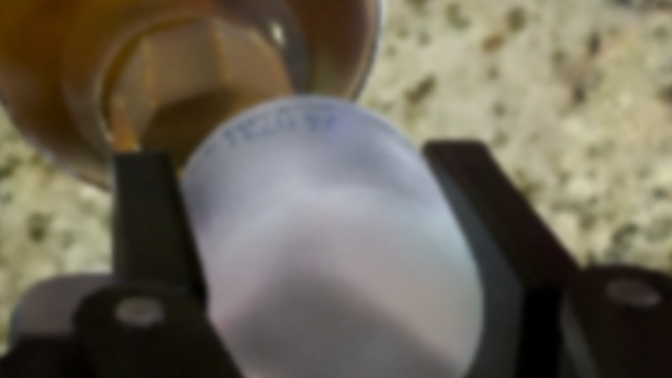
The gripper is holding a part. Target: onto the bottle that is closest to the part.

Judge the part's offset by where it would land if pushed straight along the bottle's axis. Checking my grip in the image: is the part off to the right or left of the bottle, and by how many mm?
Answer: Right, 9 mm
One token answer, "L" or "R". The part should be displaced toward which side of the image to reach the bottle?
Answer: L
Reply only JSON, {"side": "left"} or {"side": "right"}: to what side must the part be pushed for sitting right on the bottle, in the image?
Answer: {"side": "left"}
